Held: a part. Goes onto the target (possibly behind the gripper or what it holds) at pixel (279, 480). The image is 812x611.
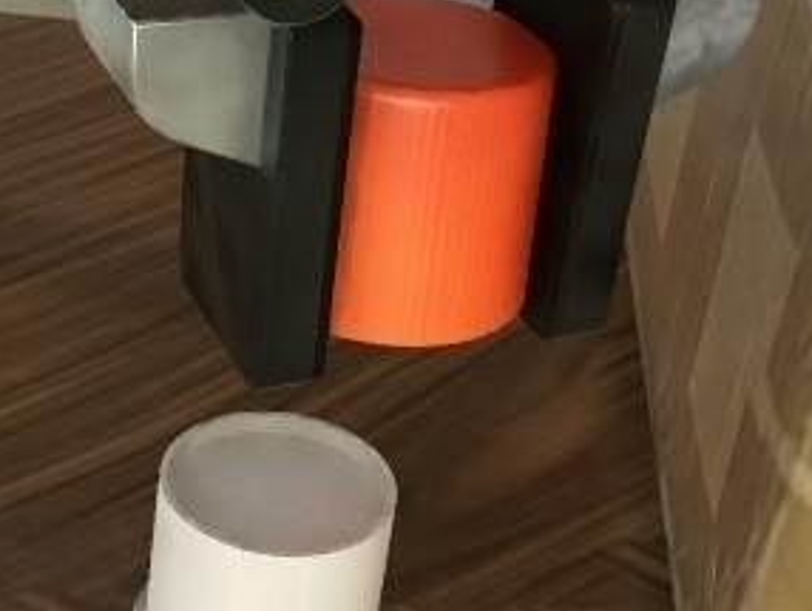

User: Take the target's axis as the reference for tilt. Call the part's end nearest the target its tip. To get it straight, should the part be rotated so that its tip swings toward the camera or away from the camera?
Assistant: Away from the camera
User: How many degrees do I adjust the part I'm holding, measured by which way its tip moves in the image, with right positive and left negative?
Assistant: -3°
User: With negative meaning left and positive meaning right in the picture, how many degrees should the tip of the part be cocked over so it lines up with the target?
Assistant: -3°
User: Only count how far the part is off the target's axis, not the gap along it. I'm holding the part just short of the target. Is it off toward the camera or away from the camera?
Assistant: It's off away from the camera.
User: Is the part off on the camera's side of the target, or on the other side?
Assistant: the other side
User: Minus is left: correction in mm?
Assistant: -8.0 mm
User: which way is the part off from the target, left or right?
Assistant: right
